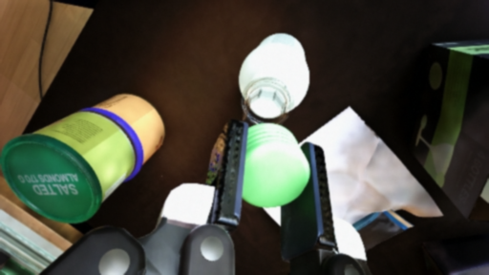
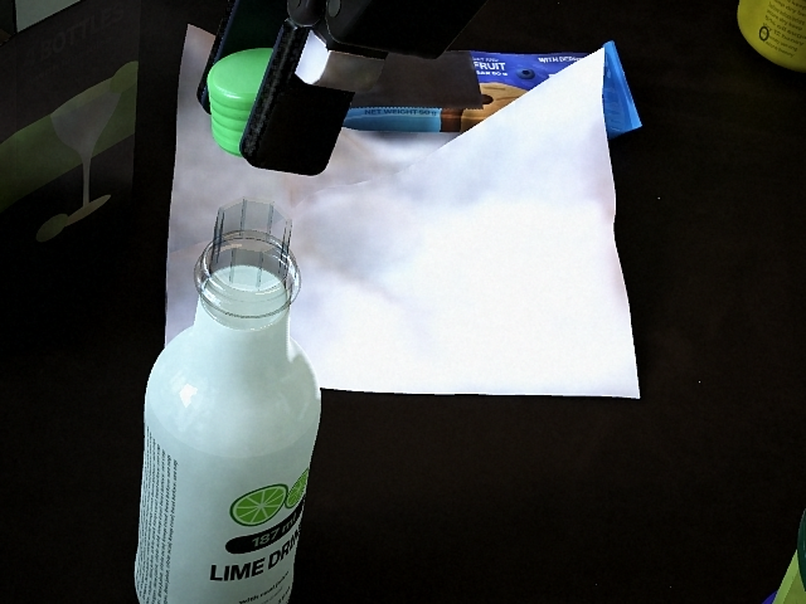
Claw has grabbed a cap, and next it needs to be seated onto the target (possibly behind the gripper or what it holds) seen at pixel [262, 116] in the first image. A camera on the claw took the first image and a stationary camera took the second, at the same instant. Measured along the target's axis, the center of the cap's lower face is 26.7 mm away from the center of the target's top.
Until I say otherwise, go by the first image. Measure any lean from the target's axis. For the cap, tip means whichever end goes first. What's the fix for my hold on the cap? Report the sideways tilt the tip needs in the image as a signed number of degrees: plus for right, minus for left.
15°
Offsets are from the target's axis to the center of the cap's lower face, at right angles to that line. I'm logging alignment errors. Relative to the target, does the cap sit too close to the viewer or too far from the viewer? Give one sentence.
It sits too far from the viewer.
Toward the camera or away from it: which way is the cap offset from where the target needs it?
Away
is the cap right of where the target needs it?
yes
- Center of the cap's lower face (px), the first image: (264, 152)
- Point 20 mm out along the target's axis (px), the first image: (257, 134)
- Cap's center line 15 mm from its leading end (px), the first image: (271, 175)
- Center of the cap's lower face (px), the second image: (264, 133)
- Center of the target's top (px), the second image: (253, 224)
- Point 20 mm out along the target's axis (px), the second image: (260, 167)
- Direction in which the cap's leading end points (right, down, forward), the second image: [0.05, 0.81, 0.59]
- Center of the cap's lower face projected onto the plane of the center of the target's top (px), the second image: (255, 209)
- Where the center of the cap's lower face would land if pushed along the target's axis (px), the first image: (270, 124)
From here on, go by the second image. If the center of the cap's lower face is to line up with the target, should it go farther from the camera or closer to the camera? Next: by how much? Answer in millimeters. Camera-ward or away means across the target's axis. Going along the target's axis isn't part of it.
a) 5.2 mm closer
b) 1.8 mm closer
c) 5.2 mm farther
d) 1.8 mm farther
a
